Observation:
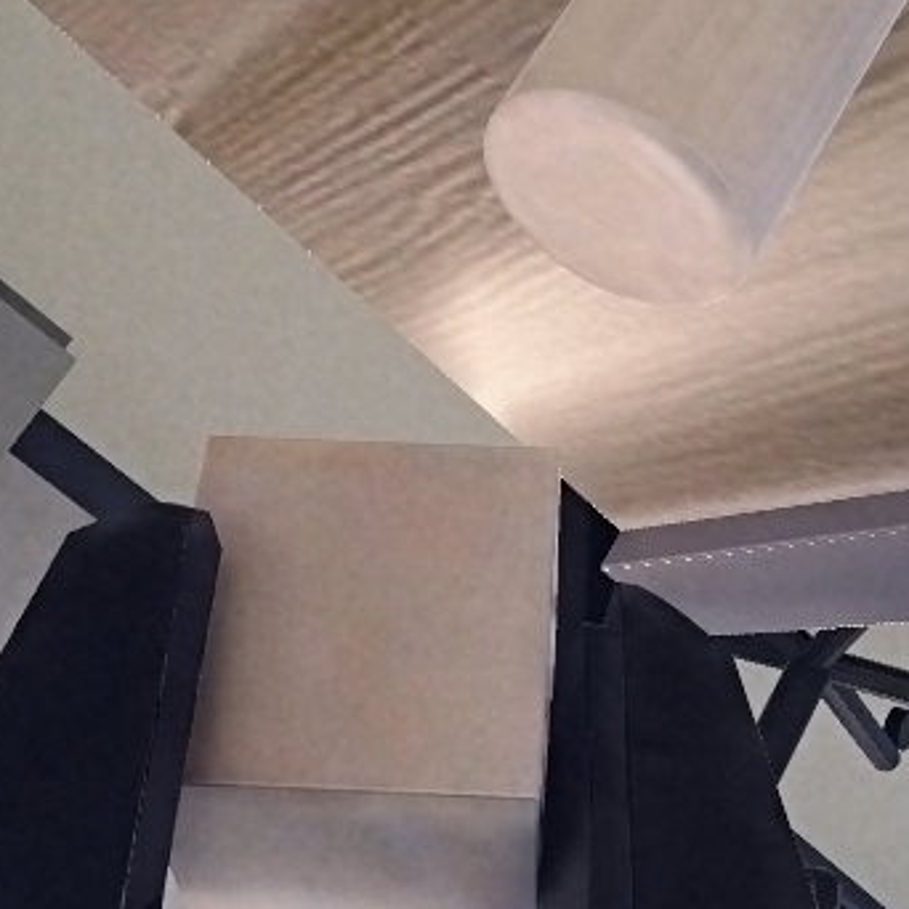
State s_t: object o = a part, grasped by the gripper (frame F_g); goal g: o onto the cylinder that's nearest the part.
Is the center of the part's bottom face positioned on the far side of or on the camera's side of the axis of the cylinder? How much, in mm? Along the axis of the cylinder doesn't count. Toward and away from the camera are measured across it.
Camera's side, 2 mm

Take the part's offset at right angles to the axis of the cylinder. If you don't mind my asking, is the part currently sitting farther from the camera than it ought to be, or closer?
closer

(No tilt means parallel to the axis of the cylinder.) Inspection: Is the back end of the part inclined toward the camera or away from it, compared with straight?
The back end is inclined 17° toward the camera.

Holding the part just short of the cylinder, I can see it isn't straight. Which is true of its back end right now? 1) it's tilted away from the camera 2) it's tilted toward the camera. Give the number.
2

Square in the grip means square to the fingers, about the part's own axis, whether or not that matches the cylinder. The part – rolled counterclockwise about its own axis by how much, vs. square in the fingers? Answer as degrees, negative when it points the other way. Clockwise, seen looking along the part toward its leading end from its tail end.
13
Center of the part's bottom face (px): (393, 543)
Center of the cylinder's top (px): (611, 208)
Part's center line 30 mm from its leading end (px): (353, 862)
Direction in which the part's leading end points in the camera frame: [0.07, -0.81, 0.58]
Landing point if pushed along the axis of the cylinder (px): (614, 195)
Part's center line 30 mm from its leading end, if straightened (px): (205, 838)
